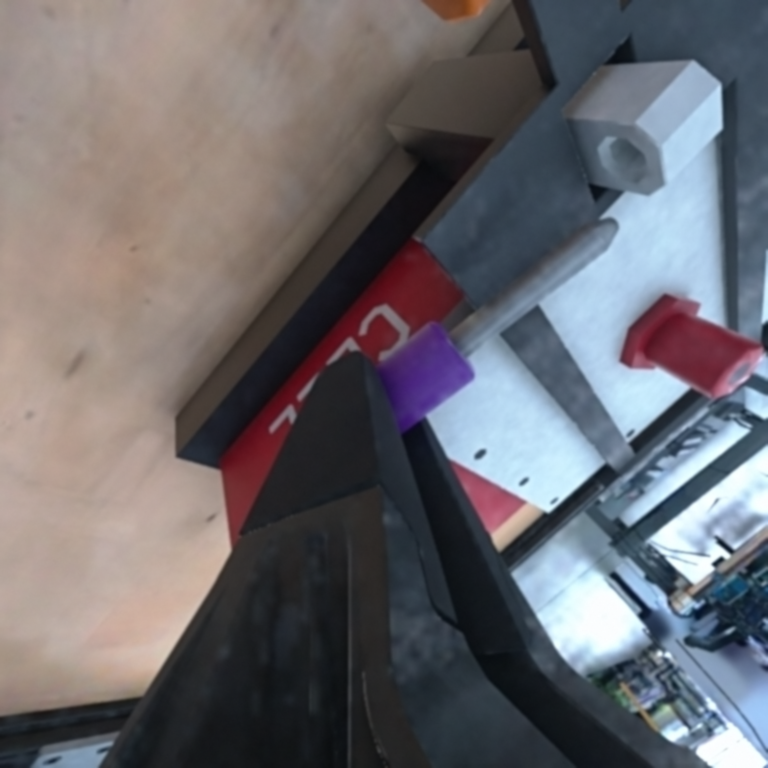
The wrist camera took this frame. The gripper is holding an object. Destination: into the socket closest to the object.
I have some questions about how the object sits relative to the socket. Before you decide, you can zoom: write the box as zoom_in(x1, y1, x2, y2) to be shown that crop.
zoom_in(368, 0, 768, 400)
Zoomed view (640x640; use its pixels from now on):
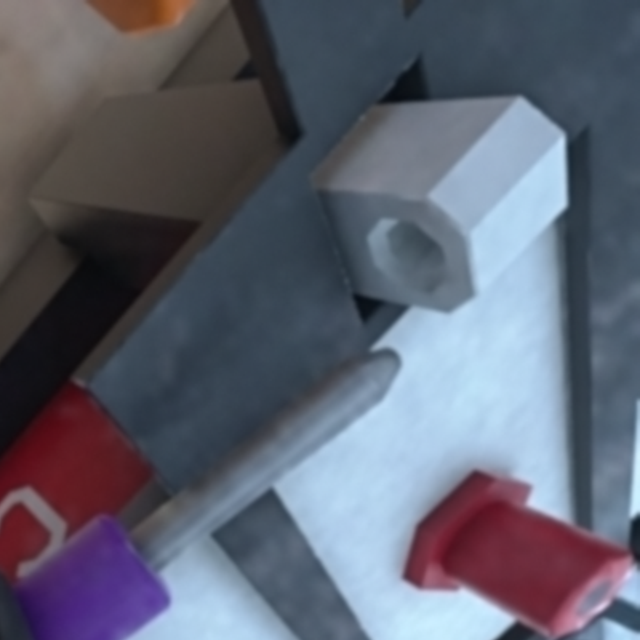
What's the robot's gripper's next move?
Tilt the object's tail end 8 degrees right and 5 degrees to the near side, pivoting on its leading end. Shift the object 6.6 mm left and 5.3 mm to the far side. Then guide it straight in.
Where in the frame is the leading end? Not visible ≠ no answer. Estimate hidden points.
[395, 355]
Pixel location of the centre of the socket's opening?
[407, 256]
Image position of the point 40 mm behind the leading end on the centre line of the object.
[104, 583]
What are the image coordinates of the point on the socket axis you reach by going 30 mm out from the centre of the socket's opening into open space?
[215, 458]
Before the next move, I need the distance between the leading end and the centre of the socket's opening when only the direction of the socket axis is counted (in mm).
10.9 mm
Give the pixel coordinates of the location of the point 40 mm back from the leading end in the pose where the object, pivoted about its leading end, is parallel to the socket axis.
[133, 620]
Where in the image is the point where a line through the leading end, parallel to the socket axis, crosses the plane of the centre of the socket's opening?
[477, 271]
